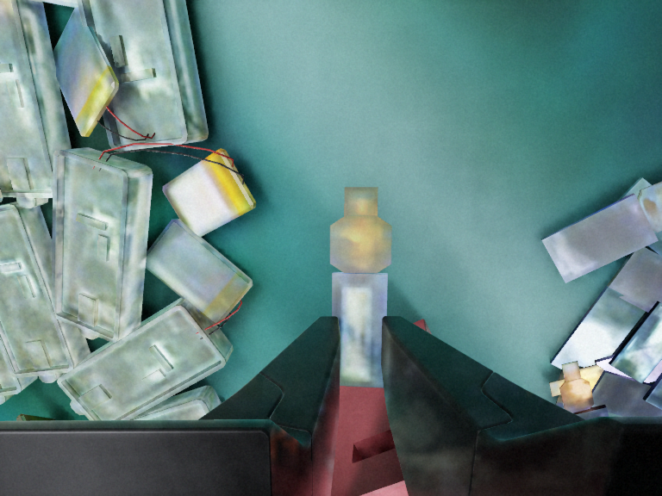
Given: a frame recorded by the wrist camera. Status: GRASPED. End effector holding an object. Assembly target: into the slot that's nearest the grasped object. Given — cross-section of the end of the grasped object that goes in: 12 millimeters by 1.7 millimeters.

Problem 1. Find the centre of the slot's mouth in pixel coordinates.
x=387, y=440
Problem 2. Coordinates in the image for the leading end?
x=358, y=385
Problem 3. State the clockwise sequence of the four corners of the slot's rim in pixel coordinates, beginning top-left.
x=353, y=443, x=421, y=417, x=423, y=437, x=351, y=463
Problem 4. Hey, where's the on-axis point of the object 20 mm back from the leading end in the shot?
x=359, y=298
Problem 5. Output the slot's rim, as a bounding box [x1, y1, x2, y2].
[351, 417, 423, 463]
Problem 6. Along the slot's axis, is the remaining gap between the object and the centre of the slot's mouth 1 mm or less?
no
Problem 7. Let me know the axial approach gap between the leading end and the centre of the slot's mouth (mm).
15.2
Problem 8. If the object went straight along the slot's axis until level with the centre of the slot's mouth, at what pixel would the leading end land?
x=387, y=440
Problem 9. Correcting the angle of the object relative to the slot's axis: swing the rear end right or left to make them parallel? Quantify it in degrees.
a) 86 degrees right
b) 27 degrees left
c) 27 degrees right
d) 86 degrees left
b
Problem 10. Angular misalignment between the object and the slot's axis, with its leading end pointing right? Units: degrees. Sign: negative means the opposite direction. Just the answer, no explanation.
-27
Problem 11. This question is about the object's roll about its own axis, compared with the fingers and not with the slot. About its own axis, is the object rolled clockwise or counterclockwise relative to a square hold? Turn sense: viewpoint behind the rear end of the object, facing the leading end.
clockwise
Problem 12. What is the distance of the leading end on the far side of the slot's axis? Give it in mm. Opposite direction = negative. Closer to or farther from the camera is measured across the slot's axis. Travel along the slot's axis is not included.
0.1
